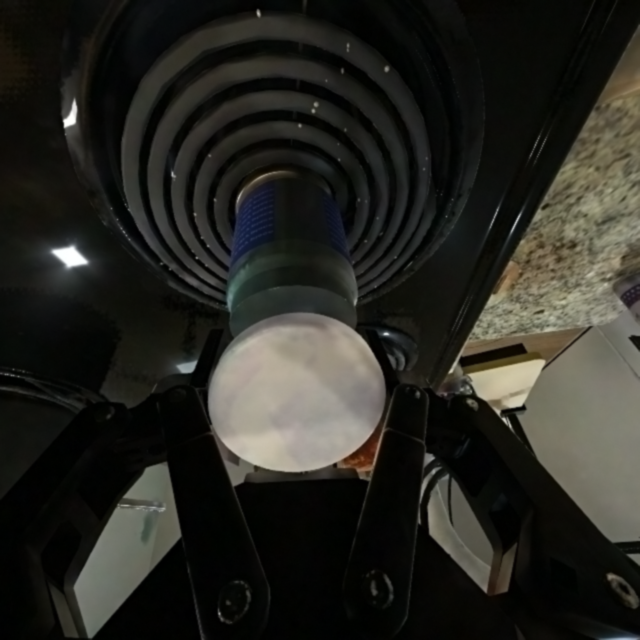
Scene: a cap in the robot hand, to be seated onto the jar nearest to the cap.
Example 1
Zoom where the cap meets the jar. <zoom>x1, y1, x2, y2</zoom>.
<zoom>130, 250, 370, 490</zoom>
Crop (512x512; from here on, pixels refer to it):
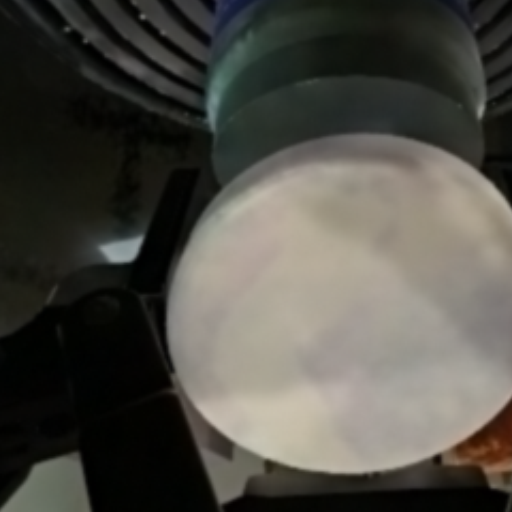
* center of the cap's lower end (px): (358, 296)
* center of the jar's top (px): (350, 168)
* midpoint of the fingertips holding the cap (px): (355, 187)
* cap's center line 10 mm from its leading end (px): (359, 329)
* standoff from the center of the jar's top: 30 mm
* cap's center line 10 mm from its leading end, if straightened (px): (360, 348)
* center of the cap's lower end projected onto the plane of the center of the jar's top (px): (353, 167)
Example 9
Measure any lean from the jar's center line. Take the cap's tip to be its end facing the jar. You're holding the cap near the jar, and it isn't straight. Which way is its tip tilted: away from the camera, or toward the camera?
away
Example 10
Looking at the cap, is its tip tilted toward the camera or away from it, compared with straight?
away
